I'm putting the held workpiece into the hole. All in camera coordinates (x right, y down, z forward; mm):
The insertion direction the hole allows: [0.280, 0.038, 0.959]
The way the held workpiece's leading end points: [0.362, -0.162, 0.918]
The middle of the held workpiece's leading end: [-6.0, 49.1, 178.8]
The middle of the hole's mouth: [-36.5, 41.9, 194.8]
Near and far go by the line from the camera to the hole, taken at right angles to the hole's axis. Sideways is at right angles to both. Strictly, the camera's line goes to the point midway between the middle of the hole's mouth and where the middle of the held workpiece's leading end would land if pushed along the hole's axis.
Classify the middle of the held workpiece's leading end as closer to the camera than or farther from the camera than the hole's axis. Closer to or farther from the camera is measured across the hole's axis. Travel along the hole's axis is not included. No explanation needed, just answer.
closer

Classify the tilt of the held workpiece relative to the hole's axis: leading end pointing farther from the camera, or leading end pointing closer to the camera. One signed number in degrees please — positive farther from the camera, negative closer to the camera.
-10

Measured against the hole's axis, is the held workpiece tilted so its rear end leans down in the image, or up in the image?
down

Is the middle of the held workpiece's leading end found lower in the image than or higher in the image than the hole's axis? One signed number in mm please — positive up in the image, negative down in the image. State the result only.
-23
